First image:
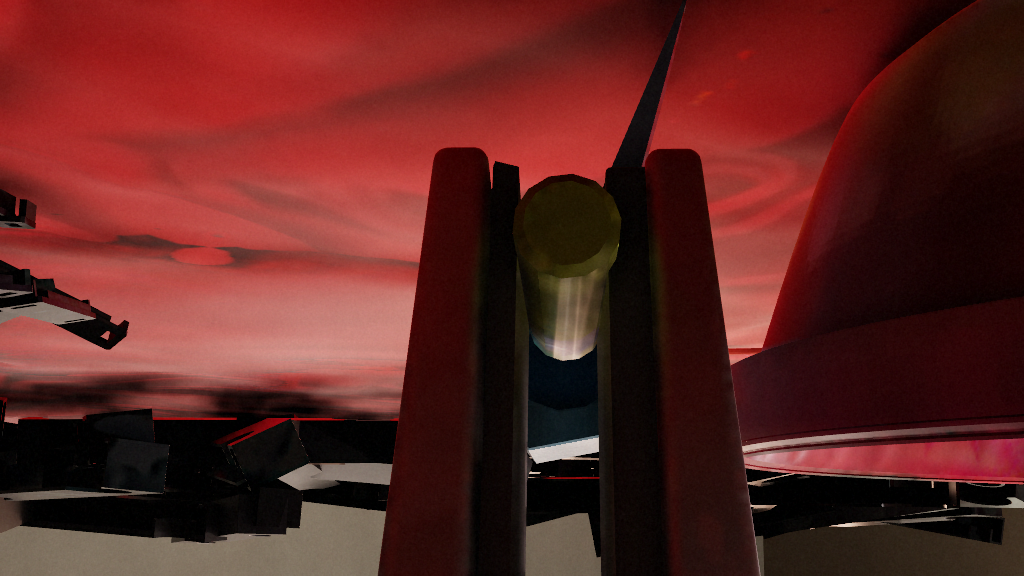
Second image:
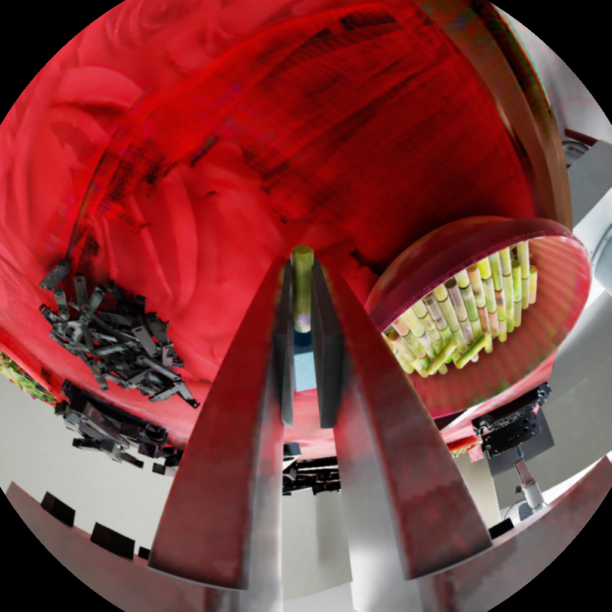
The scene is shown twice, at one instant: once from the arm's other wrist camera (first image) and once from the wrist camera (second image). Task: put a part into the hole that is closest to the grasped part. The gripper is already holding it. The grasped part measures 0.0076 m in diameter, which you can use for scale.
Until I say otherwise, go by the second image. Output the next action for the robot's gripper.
It's lined up and straight, so slide it straight in.
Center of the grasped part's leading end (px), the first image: (566, 324)
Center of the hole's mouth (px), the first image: (564, 346)
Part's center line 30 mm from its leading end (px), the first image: (566, 248)
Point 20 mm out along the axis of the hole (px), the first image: (564, 313)
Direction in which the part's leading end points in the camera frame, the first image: [0.05, 0.22, 0.97]
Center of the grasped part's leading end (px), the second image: (303, 327)
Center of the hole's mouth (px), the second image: (302, 334)
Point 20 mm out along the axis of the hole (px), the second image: (302, 299)
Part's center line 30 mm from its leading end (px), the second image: (302, 267)
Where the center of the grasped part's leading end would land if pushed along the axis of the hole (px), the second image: (303, 331)
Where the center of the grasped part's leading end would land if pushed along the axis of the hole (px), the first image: (566, 328)
